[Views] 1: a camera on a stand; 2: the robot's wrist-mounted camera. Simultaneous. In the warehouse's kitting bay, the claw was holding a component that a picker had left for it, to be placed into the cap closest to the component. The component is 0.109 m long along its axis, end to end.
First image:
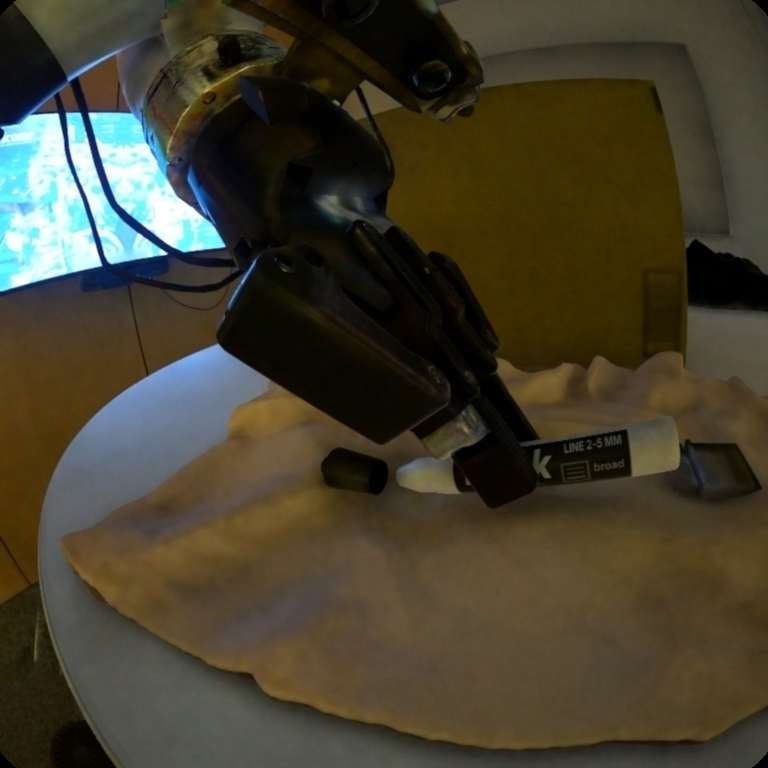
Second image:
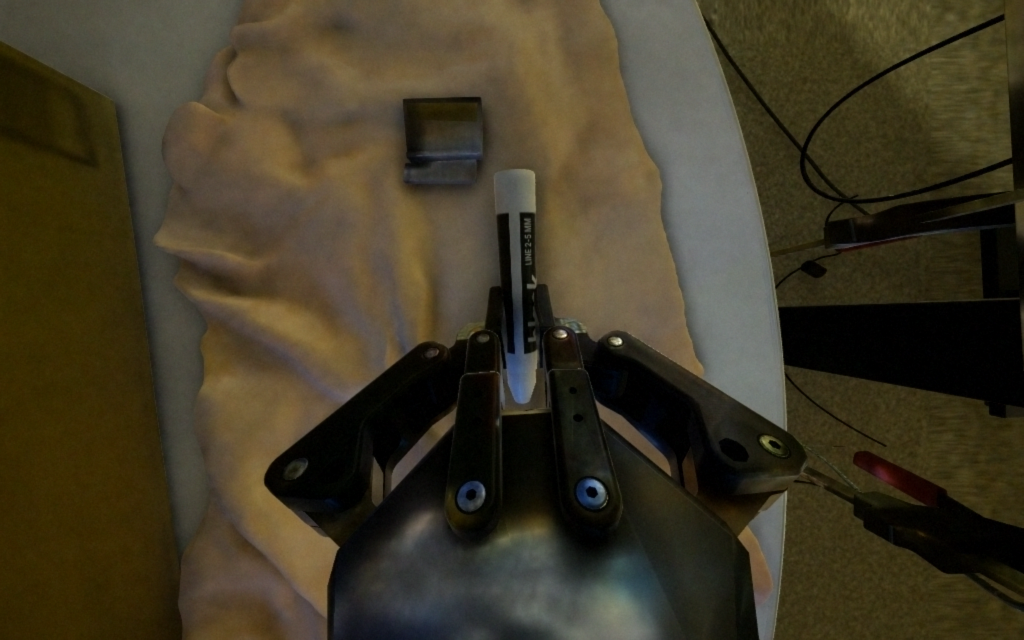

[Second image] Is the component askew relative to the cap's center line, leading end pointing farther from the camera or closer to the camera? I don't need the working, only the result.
farther
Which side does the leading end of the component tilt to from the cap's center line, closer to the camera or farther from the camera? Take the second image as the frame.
farther
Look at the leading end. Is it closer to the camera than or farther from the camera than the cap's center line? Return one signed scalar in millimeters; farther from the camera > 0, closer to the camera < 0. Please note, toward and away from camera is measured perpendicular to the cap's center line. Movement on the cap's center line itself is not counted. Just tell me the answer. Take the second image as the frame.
1.9
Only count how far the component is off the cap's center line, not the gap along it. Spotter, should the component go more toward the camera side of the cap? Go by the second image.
Yes
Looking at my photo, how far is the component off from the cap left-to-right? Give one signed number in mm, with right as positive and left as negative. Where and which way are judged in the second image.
-7.4 mm
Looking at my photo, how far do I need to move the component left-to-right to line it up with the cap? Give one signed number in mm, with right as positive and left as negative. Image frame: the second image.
+7.4 mm
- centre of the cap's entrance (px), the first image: (378, 477)
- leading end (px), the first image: (401, 476)
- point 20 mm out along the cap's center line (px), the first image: (421, 486)
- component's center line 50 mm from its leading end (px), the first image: (514, 466)
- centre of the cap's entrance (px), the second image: (536, 413)
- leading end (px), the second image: (522, 399)
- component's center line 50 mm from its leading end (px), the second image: (519, 306)
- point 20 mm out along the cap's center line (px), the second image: (536, 374)
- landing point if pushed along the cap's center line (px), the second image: (522, 412)
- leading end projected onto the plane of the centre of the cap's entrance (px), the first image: (388, 473)
